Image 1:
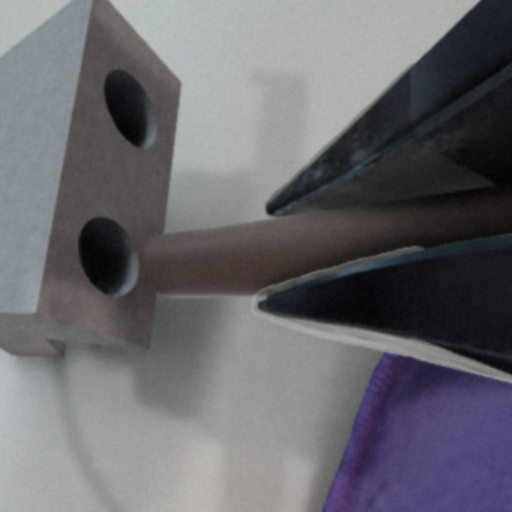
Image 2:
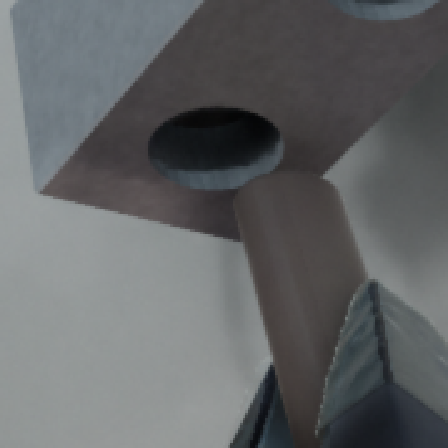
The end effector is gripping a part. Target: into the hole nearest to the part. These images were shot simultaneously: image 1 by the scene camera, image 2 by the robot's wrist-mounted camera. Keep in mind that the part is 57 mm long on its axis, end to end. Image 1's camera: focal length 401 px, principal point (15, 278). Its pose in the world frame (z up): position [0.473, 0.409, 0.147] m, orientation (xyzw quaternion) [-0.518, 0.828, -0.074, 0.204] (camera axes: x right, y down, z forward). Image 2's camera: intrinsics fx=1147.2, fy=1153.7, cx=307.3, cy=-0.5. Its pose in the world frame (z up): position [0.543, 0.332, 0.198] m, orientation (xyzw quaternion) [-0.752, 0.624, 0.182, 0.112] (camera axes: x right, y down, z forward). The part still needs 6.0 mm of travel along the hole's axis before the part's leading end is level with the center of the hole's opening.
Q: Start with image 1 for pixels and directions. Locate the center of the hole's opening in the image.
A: (110, 257)
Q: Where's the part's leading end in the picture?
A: (163, 266)
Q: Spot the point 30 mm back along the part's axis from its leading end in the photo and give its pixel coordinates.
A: (351, 252)
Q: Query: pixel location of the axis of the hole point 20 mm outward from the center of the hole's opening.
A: (211, 246)
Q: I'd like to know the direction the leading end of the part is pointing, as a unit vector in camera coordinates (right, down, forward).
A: [-0.62, 0.04, 0.79]
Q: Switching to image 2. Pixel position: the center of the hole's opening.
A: (217, 150)
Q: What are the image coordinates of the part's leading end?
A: (288, 200)
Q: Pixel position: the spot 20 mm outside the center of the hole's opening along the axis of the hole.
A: (254, 282)
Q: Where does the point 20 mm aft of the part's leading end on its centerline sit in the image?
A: (329, 336)
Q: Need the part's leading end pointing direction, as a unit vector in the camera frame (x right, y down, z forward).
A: [-0.25, -0.67, 0.69]
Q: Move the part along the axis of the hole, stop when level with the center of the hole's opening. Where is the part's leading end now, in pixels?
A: (276, 164)
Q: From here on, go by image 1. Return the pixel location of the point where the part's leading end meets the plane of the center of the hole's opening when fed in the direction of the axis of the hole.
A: (138, 268)
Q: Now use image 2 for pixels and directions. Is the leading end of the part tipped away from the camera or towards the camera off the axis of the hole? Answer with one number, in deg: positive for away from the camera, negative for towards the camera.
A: 1
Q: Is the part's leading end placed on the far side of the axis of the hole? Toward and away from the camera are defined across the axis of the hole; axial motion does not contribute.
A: Yes
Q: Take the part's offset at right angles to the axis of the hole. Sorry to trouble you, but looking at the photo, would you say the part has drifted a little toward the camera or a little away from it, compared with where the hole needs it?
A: away
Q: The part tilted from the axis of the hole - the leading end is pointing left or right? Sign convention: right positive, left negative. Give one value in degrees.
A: 1
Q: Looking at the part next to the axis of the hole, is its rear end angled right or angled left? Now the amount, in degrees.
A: Left, 1°
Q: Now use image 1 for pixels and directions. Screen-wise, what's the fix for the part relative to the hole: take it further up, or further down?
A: Take it further up on the screen.
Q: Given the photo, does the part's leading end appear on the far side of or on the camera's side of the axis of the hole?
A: Far side
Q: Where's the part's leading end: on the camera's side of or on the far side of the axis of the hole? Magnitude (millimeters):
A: Far side, 9.1 mm
